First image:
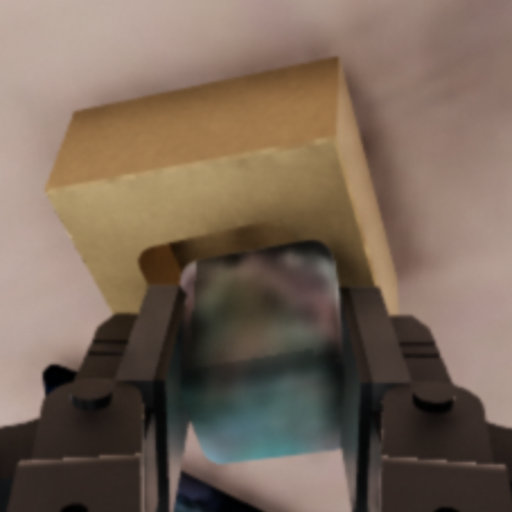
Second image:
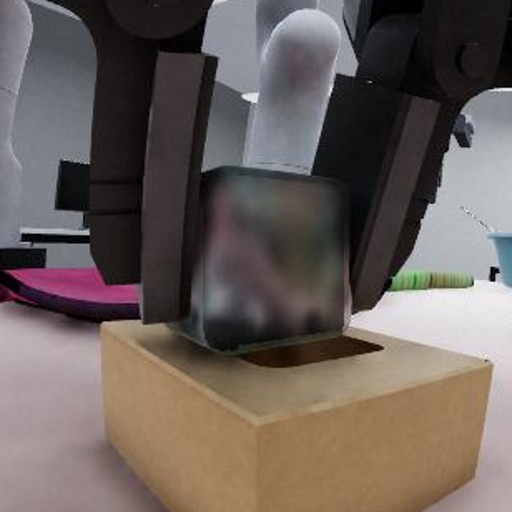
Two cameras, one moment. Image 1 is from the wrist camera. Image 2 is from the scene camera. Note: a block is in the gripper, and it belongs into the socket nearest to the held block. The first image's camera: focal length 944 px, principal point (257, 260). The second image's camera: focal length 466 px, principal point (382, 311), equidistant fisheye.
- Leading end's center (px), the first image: (266, 295)
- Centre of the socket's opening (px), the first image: (232, 294)
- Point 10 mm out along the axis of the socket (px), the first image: (226, 337)
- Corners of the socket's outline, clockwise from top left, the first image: (127, 244), (287, 217), (329, 339), (184, 359)
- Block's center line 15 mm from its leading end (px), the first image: (265, 363)
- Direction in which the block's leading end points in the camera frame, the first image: [0.01, -0.71, 0.71]
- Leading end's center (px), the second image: (252, 334)
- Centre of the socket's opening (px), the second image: (282, 339)
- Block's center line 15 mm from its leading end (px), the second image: (252, 242)
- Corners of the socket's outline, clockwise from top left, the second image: (172, 328), (292, 320), (400, 350), (267, 370)
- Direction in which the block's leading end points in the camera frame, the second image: [-0.03, 0.99, 0.14]
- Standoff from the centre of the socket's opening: 1 mm
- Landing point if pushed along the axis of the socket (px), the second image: (252, 342)
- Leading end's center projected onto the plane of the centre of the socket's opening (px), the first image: (266, 290)

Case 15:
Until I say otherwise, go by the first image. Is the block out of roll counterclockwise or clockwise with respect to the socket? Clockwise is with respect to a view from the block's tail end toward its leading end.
Clockwise

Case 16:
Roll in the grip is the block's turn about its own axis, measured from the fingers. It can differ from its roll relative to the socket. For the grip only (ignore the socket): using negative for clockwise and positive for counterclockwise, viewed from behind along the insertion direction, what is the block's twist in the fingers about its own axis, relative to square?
11°

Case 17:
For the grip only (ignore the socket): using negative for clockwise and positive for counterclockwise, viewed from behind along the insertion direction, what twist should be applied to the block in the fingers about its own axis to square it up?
-11°

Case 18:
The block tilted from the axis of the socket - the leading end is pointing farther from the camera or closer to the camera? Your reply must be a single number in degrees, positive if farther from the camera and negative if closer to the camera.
-1

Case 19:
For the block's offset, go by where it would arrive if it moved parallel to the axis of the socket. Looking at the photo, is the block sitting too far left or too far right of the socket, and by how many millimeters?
Too far right, 6 mm

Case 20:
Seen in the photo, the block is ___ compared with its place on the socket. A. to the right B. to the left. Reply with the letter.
A

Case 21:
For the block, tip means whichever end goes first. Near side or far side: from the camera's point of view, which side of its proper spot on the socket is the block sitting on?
Near side

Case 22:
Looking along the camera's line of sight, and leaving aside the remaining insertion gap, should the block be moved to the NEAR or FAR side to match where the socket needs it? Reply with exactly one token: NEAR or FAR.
FAR

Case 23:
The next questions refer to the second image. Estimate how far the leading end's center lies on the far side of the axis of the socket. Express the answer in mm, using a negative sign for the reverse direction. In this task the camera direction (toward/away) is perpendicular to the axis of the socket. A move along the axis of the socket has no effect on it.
-4

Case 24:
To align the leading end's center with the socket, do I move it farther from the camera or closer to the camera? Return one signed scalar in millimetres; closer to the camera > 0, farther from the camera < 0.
-4
